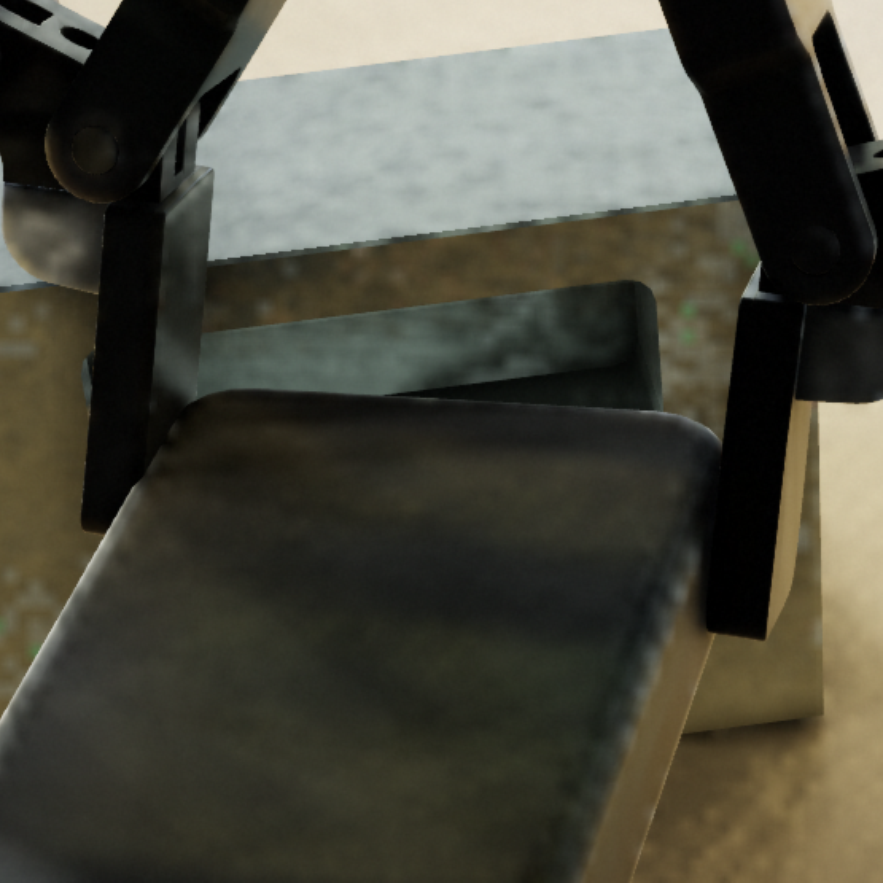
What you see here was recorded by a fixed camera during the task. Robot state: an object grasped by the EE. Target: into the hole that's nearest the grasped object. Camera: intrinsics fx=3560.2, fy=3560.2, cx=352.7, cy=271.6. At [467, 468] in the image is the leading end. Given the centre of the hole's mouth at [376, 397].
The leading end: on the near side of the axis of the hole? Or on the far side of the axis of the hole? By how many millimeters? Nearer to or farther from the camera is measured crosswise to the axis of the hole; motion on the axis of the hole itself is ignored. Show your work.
Leading end at [467, 468], hole at [376, 397]
Gap along the axis ≈ 15.3 mm
Pushed straight in, it lands at [450, 394]
Its miss has a component of 11.9 px to the far side
Scale that way ≈ 7.09 px/mm
Offset = 11.9 / 7.09 = 1.7 mm
Final answer: Far side, 1.7 mm

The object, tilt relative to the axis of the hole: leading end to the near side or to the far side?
Far side

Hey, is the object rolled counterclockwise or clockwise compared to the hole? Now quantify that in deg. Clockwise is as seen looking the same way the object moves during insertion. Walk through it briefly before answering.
Across its leading end, its midline runs from [236, 452] to [705, 484]
Matched to the hole, that would run from [236, 455] to [705, 482]
So it's rolled about 1° clockwise
Final answer: Clockwise, 1°

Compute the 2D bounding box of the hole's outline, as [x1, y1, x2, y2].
[77, 275, 665, 516]

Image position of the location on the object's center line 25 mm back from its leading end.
[416, 582]

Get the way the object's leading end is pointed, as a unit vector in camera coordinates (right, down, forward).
[0.25, -0.44, 0.86]

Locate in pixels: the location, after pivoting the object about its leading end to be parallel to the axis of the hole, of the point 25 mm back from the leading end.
[497, 600]
